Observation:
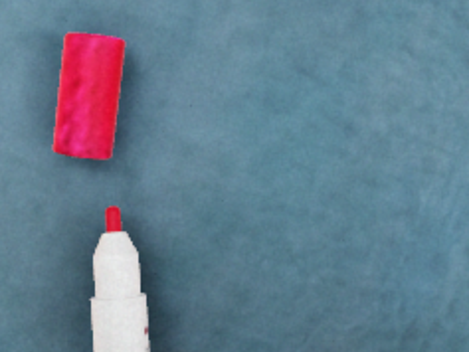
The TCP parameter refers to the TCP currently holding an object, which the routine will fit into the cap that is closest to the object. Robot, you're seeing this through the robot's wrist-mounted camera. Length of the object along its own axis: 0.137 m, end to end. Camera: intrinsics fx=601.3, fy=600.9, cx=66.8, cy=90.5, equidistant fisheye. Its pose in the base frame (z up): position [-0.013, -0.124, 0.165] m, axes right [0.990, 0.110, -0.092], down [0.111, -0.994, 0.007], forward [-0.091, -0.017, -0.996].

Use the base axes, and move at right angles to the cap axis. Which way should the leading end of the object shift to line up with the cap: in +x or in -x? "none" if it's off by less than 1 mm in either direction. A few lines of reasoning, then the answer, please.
Move right ≈ -9.5 mm, along [1.00, 0.00, -0.02]
Move away from the camera ≈ -0.3 mm, along [-0.02, 0.00, -1.00]
x: -9.5 × 1.0 + -0.3 × -0.02 = -9.5 mm
Answer: -x
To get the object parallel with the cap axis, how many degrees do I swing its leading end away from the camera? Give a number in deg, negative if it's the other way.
-15
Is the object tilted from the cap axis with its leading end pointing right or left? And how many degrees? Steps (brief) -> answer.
Leading end at (112, 206)
30 mm back along its center line: (119, 318)
If it were straight, that would be at (98, 310)
The difference has a component of 20.3 px right
At about 3.71 px/mm, that's 20.3 / 3.71 = 5.5 mm
Its rear end leans asin(5.5 / 30) = 11° that way, so its leading end points left
Answer: Left, 11 degrees
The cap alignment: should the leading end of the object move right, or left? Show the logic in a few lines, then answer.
Leading end at (112, 206), cap at (82, 154)
Gap along the axis ≈ 13.0 mm
Pushed straight in, it lands at (118, 157)
Its miss has a component of 36.2 px right
Scale that way ≈ 3.81 px/mm
Offset = 36.2 / 3.81 = 9.5 mm
Answer: Left
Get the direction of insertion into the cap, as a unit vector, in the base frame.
[0.00, 1.00, 0.00]
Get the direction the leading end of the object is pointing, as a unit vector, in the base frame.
[-0.19, 0.95, -0.25]
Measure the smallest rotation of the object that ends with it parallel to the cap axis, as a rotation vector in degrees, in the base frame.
[15, 0, -11]
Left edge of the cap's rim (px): (56, 150)
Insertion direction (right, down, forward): [0.11, -0.99, -0.02]
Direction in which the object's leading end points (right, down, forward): [-0.06, -0.97, 0.25]
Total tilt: 18 degrees
